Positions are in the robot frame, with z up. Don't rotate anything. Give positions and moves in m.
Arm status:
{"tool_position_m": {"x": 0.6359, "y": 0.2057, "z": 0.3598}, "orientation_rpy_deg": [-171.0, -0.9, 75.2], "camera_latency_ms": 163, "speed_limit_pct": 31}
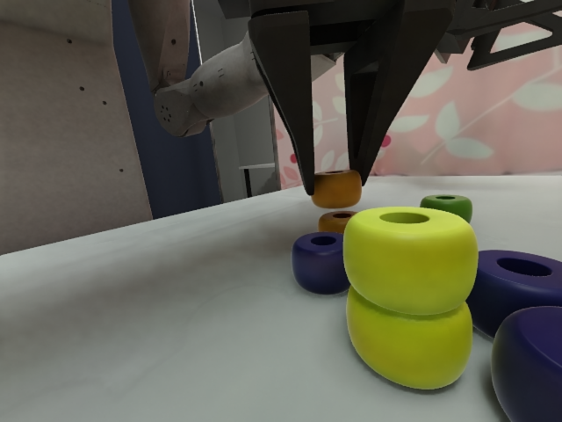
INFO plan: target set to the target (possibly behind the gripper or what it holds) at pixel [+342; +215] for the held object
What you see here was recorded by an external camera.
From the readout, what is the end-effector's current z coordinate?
0.3598 m

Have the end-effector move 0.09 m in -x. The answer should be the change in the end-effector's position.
{"x": -0.0900, "y": 0.0000, "z": 0.0000}

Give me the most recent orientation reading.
[-171.0, -0.9, 75.2]
